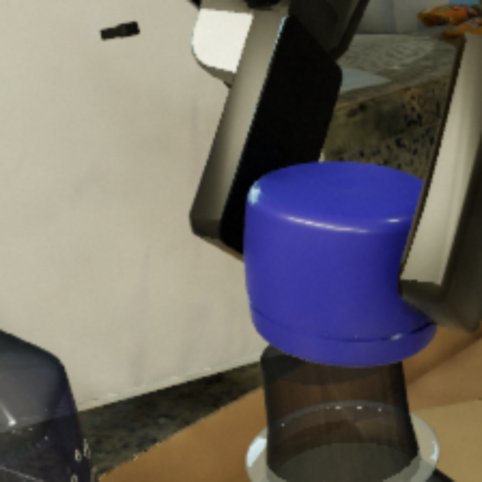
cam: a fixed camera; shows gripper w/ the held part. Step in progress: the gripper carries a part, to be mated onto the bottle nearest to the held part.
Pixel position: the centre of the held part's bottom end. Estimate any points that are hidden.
(343, 322)
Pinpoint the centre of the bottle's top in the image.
(329, 350)
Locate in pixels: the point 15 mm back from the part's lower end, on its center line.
(345, 231)
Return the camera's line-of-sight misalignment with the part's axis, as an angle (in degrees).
64
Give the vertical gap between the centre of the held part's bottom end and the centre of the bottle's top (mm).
4.9
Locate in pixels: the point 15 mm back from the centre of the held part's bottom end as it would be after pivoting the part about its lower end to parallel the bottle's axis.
(330, 230)
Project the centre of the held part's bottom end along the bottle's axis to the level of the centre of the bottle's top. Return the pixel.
(347, 351)
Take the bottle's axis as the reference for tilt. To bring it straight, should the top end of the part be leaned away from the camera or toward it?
Lean it 3 degrees away from the camera.
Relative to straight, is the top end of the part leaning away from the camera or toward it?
It leans 3 degrees toward the camera.
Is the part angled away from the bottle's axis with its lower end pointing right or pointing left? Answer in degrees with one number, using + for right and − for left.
-9
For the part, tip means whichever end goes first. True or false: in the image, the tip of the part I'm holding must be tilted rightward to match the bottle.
True
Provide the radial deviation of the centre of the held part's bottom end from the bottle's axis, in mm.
3.0
